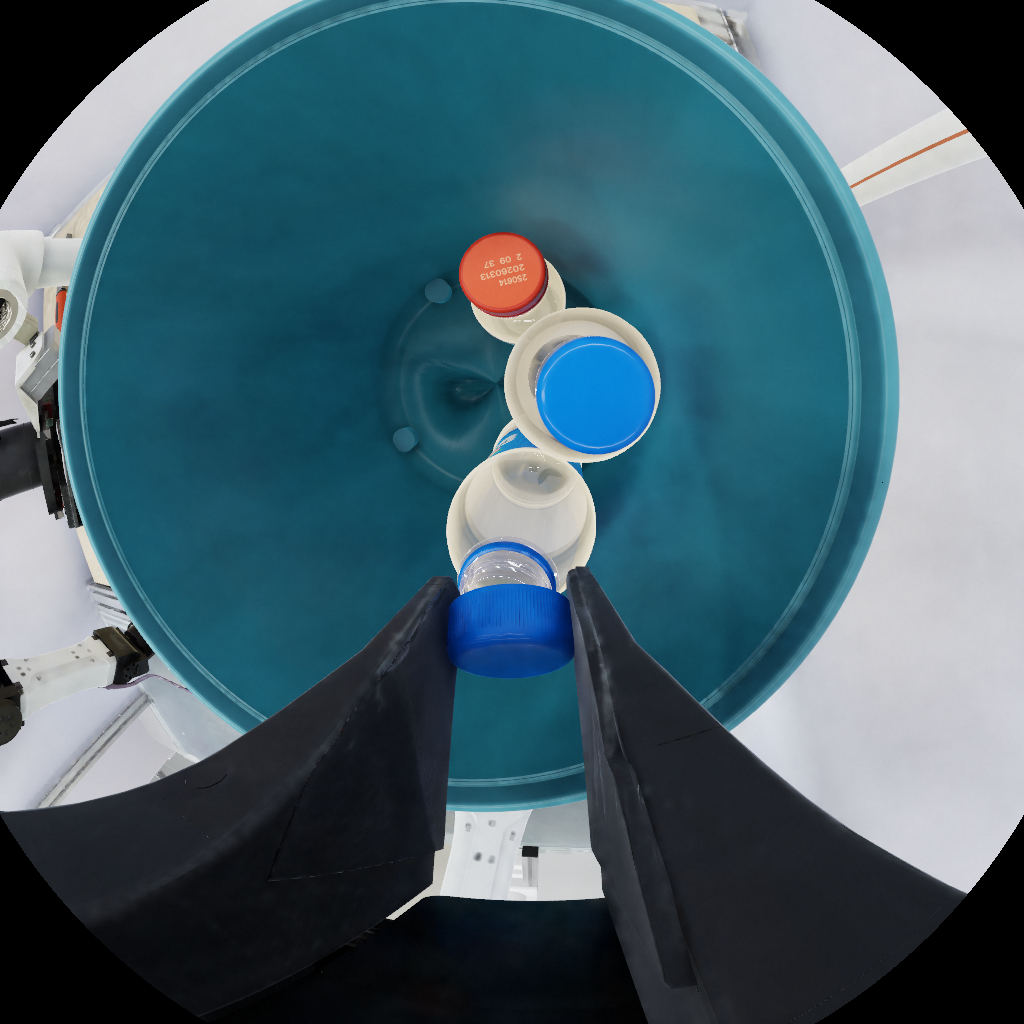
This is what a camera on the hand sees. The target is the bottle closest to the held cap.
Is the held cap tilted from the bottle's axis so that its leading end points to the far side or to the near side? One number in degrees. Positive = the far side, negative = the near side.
-28
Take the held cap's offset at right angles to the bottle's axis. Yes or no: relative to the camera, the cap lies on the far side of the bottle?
No
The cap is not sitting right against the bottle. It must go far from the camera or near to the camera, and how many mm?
Far from the camera, by 8 mm.
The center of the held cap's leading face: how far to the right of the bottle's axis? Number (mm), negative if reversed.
+3
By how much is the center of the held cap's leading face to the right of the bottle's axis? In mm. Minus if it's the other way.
+3
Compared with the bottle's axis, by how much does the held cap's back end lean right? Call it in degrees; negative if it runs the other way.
+12
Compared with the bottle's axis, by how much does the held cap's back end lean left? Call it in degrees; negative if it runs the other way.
-12
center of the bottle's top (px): x=501, y=612
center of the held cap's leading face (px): x=510, y=613
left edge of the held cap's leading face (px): x=448, y=611
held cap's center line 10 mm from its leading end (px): x=511, y=651
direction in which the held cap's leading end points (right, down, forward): [-0.02, -0.77, 0.64]
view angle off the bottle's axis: 35°
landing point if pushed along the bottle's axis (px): x=515, y=590
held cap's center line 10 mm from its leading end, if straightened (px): x=505, y=638
